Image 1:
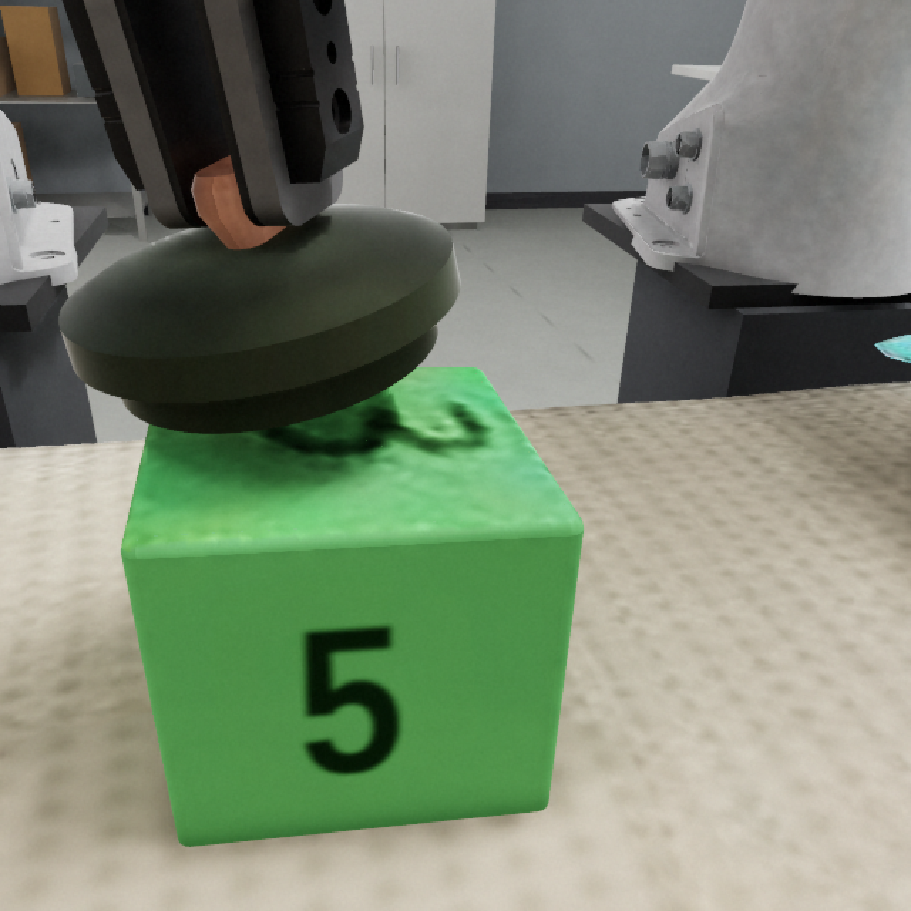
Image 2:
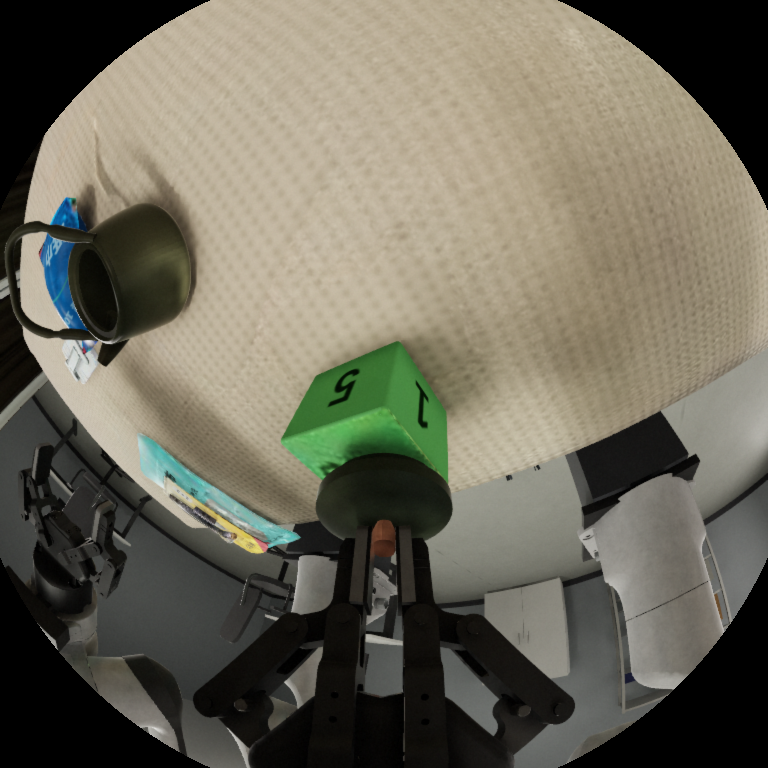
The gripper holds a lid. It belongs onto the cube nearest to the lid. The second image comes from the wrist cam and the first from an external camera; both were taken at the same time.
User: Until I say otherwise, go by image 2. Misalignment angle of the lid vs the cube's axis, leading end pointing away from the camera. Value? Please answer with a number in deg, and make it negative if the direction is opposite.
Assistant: 8
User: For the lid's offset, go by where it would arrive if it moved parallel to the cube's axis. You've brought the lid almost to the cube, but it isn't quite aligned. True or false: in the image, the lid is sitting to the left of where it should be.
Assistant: False
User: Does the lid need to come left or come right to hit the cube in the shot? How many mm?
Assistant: Left, 13.1 mm
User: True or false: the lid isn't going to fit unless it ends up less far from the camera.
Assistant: True
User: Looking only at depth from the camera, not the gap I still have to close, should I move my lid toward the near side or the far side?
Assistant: Toward the near side.
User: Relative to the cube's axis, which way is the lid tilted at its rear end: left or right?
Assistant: Right
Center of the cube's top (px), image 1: (340, 431)
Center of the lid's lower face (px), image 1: (281, 349)
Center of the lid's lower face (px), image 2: (384, 493)
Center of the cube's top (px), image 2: (363, 468)
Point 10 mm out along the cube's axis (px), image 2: (360, 483)
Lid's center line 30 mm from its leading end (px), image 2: (383, 542)
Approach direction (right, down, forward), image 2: [0.14, -0.58, 0.80]
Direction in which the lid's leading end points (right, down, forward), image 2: [0.02, -0.48, 0.88]
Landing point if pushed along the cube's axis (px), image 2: (387, 474)
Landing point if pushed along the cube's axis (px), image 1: (286, 411)
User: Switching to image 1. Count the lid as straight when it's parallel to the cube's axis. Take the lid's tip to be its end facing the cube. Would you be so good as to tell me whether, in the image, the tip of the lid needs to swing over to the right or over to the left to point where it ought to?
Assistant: It needs to swing 10° over to the left.
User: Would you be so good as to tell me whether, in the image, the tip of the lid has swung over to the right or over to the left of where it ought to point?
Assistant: It has swung 10° over to the right.
